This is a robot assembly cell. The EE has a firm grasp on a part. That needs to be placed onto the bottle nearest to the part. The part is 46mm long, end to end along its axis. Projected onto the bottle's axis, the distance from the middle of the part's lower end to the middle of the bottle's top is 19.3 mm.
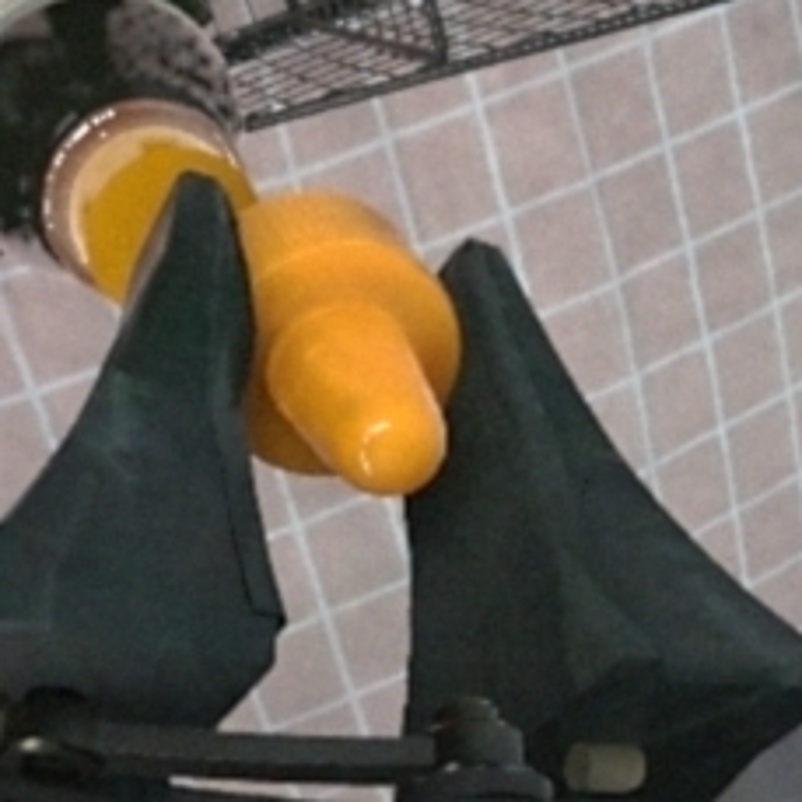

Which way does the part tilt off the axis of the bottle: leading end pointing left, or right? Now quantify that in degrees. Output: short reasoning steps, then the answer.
Leading end at (303, 309)
30 mm back along its center line: (358, 399)
If it were straight, that would be at (388, 392)
The difference has a component of 29.9 px left
At about 8.85 px/mm, that's 29.9 / 8.85 = 3.4 mm
Its rear end leans asin(3.4 / 30) = 7° that way, so its leading end points right
Final answer: Right, 7°

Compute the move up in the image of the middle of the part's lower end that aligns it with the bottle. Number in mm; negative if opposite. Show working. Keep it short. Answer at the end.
Leading end at (303, 309), bottle at (176, 236)
Gap along the axis ≈ 19.3 mm
Pushed straight on, it lands at (261, 268)
Its miss has a component of 37.6 px down in the image
Scale that way ≈ 6.87 px/mm
Offset = 37.6 / 6.87 = 5.5 mm
Final answer: 5.5
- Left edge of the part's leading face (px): (178, 315)
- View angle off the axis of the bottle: 20°
